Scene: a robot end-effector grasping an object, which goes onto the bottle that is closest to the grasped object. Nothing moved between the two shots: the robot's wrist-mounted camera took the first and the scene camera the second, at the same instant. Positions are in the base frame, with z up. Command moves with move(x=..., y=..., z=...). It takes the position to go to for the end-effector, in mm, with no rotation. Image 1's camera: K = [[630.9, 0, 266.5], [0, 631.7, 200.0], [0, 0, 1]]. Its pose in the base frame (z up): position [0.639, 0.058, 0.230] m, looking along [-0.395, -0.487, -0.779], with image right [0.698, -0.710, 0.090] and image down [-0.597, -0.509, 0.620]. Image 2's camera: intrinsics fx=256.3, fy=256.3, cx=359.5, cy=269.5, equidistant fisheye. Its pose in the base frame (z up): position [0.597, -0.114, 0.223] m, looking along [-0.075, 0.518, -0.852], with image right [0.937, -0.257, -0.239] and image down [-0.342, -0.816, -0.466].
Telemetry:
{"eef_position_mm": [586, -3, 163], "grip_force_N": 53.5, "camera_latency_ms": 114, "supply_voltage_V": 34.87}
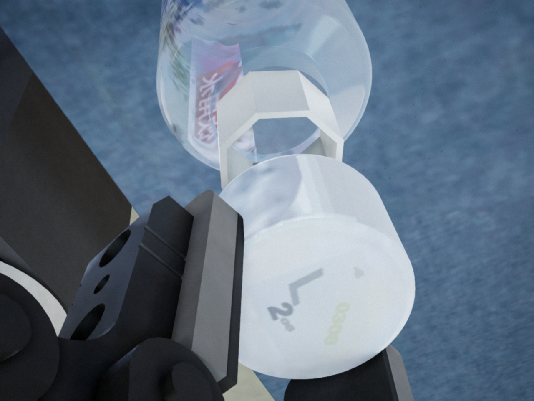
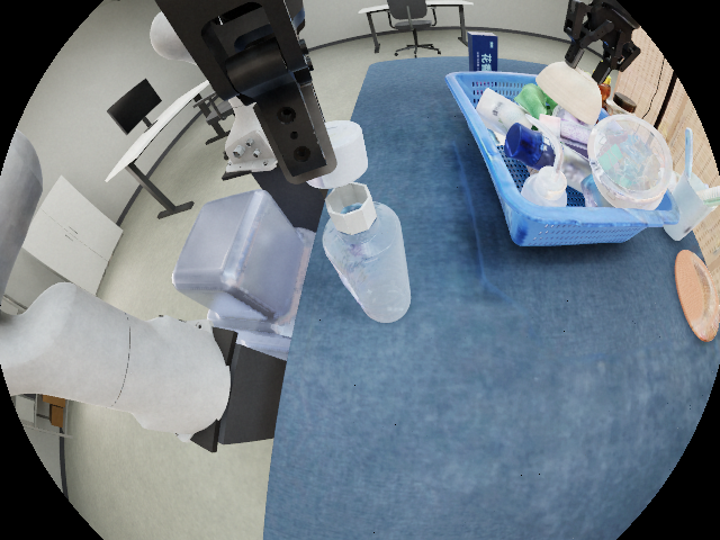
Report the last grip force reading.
53.5 N

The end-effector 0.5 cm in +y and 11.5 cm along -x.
move(x=471, y=2, z=163)
